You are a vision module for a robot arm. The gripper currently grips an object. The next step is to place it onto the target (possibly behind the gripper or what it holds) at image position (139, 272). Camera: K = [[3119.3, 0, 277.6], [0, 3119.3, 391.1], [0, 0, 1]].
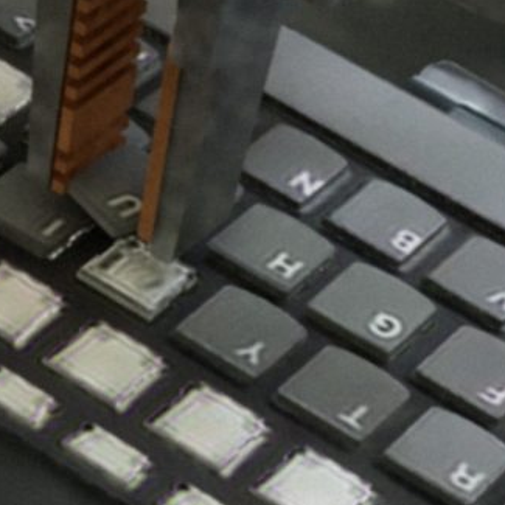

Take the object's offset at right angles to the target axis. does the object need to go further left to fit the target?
no

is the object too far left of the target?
yes

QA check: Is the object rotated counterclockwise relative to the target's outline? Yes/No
No

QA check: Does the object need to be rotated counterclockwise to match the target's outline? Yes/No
Yes

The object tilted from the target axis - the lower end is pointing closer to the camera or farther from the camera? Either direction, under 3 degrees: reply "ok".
ok

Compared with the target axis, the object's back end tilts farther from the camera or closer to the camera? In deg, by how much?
0 degrees

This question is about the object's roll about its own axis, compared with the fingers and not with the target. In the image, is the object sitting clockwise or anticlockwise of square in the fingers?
clockwise

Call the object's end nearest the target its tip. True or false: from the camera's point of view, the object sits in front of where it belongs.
False
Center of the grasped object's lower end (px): [125, 193]
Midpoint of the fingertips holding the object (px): [128, 195]
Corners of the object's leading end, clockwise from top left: [55, 179], [136, 150], [195, 208], [113, 238]
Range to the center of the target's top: 47.4 cm
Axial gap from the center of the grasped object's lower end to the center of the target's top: 8 mm
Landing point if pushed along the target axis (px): [118, 232]
